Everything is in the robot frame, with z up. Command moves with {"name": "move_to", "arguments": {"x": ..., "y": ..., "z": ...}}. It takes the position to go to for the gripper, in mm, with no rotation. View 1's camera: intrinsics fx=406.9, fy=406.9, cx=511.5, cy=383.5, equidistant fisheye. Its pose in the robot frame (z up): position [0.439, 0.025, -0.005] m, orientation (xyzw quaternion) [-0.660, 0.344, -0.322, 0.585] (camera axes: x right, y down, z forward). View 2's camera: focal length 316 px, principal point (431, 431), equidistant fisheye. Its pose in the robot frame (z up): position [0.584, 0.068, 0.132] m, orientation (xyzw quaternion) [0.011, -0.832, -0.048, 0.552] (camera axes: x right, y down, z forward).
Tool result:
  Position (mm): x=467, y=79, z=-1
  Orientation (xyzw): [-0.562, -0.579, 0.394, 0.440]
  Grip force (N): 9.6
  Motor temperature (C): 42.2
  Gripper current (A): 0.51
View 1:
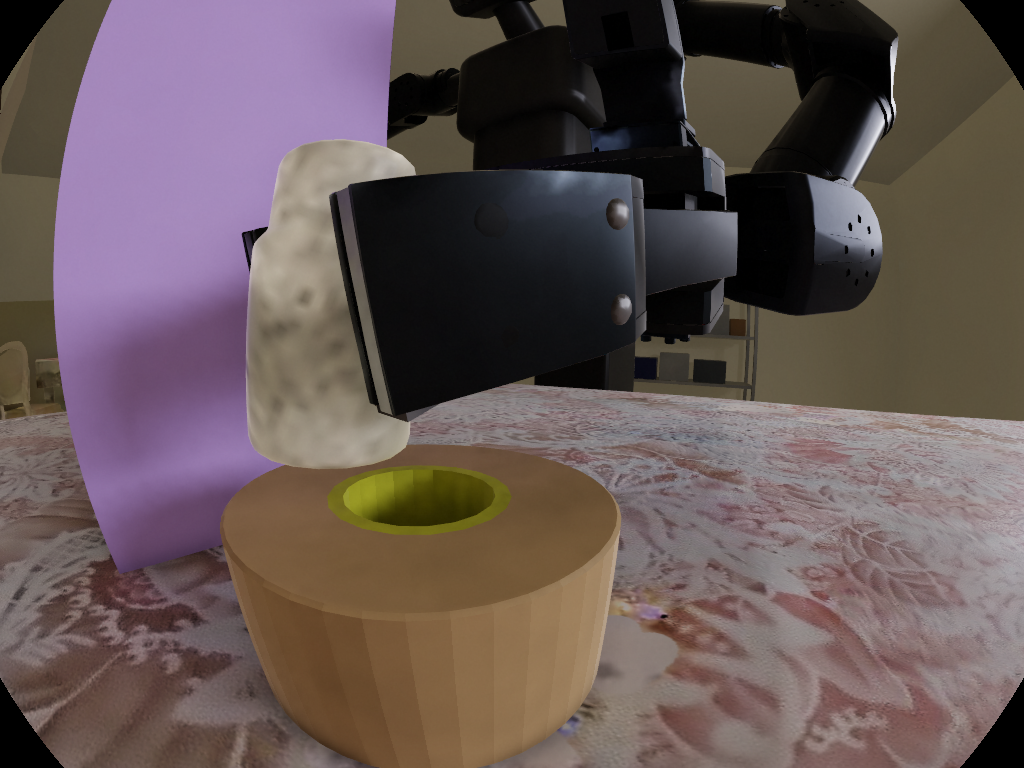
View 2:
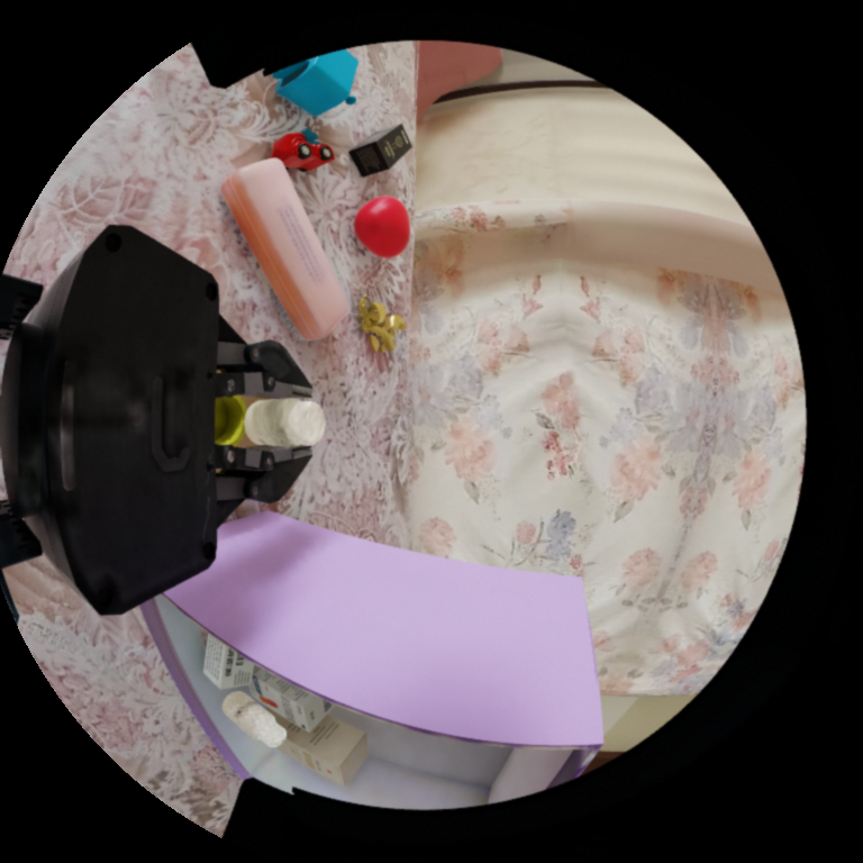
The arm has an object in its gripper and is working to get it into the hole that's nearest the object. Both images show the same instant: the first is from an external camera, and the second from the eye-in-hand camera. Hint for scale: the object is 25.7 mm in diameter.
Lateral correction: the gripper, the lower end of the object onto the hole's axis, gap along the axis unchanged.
{"name": "move_to", "arguments": {"x": 486, "y": 78, "z": -1}}
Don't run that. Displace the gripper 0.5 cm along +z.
{"name": "move_to", "arguments": {"x": 467, "y": 79, "z": 4}}
